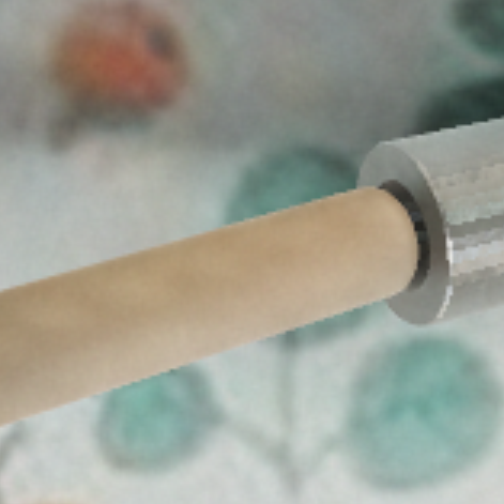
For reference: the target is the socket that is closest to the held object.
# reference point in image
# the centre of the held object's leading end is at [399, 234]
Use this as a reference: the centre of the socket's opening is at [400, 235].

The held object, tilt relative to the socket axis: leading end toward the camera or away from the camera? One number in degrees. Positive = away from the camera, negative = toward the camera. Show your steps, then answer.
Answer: Leading end at [399, 234]
50 mm back along its center line: [88, 330]
If it were straight, that would be at [69, 312]
The difference has a component of 11.9 px toward the camera
At about 2.17 px/mm, that's 11.9 / 2.17 = 5.5 mm
Its tail end leans asin(5.5 / 50) = 6° that way, so its leading end points away from the camera
So: 6
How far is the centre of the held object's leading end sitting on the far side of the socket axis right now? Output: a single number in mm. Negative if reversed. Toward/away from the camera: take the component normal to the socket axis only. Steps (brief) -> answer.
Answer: Leading end at [399, 234], socket at [400, 235]
Gap along the axis ≈ 2.1 mm
Pushed straight in, it lands at [412, 231]
Its miss has a component of 12.3 px toward the camera
Scale that way ≈ 3.15 px/mm
Offset = 12.3 / 3.15 = 3.9 mm
So: -3.9
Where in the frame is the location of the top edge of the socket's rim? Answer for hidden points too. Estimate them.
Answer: [387, 180]
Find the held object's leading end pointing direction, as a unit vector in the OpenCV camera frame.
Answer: [0.78, -0.25, 0.57]
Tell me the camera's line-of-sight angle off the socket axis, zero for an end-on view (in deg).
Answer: 63
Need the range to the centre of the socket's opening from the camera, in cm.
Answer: 24.2 cm
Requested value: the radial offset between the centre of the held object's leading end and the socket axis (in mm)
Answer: 3.9
